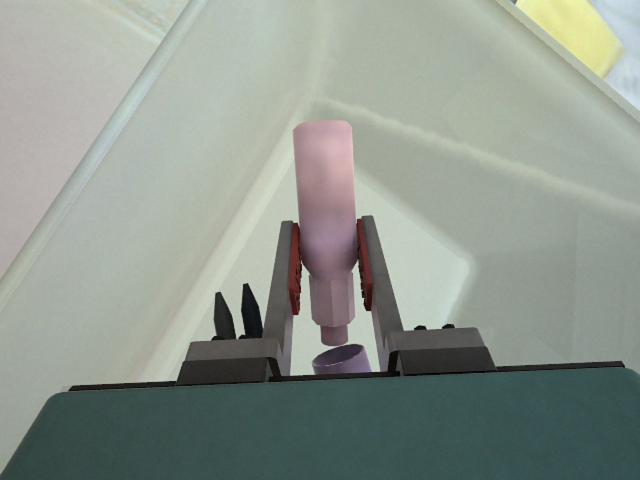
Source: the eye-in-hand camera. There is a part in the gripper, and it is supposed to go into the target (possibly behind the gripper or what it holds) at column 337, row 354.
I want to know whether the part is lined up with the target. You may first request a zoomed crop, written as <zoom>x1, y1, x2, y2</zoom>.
<zoom>280, 230, 420, 370</zoom>
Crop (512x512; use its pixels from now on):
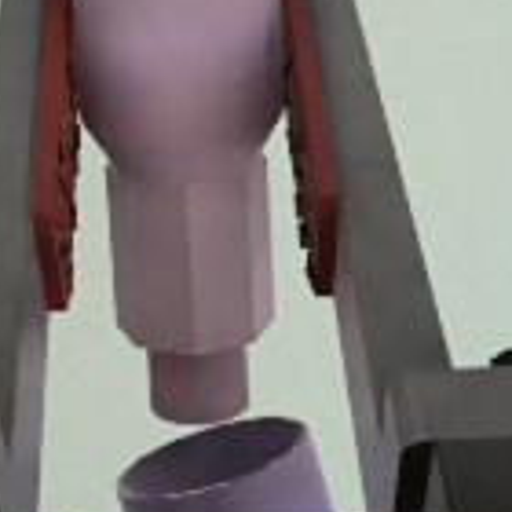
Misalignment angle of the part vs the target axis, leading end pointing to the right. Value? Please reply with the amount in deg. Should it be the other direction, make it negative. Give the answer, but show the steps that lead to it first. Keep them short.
Leading end at (199, 402)
30 mm back along its center line: (186, 180)
If it were straight, that would be at (133, 181)
The difference has a component of 49.8 px to the right
At about 7.75 px/mm, that's 49.8 / 7.75 = 6.4 mm
Its back end leans asin(6.4 / 30) = 12° that way, so its leading end points to the left
Final answer: -12
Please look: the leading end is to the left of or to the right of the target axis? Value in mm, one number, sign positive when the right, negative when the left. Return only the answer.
0.5
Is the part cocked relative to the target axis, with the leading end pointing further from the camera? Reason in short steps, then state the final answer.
If it were straight, the part would be seen about 76° from end-on
It's seen about 64° from end-on
Its back end leans 76 - 64 = 12° nearer to the camera, so its leading end points further from the camera
Final answer: Yes
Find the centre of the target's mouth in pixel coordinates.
(212, 455)
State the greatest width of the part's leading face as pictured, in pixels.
100
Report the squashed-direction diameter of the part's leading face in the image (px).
46
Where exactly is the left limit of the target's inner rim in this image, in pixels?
(124, 483)
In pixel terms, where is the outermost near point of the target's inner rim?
(220, 484)
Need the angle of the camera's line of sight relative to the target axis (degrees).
74
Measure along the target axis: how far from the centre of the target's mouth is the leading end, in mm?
5.6 mm
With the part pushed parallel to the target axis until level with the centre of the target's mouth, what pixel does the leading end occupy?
(212, 443)
